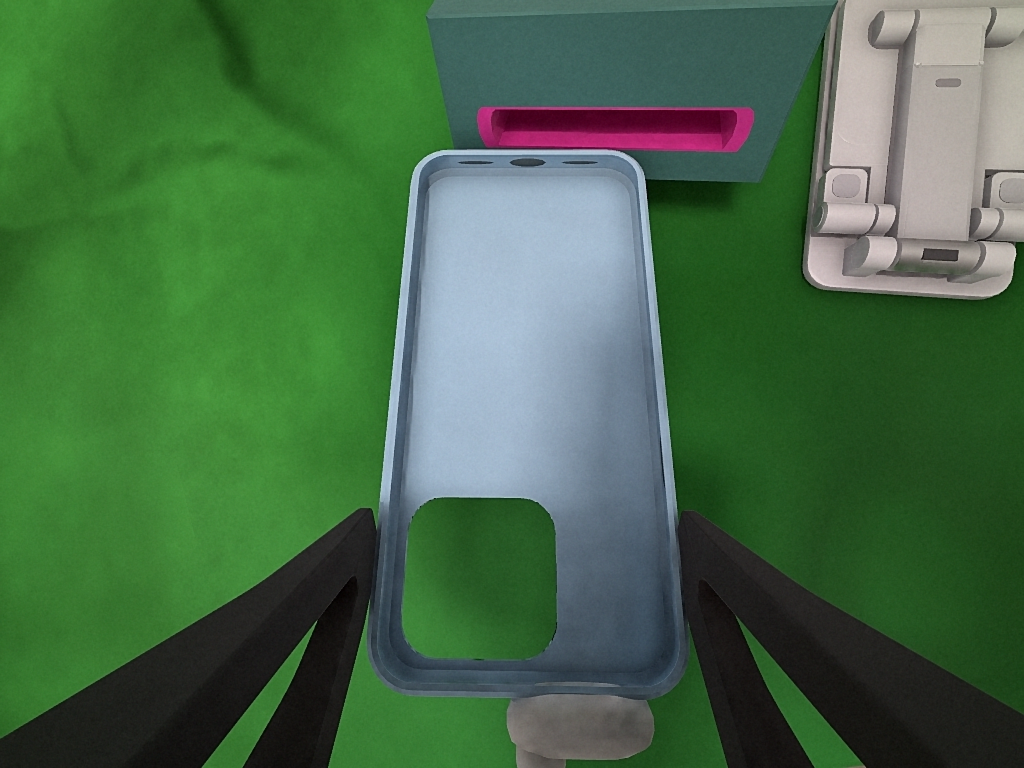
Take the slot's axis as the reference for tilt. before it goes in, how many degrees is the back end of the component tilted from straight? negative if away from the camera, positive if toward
-11°

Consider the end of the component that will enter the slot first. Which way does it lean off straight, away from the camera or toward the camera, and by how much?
Toward the camera, 11°

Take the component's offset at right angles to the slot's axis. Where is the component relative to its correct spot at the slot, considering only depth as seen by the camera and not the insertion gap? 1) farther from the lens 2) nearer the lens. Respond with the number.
1

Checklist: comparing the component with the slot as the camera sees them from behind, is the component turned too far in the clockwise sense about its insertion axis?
Yes

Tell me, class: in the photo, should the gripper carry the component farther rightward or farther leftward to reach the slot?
It should carry it farther rightward.

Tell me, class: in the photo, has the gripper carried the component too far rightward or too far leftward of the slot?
It has carried it too far leftward.

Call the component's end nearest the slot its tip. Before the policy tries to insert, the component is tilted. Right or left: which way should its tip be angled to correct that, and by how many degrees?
Right, 11 degrees

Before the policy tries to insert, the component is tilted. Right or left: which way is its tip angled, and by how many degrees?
Left, 11 degrees
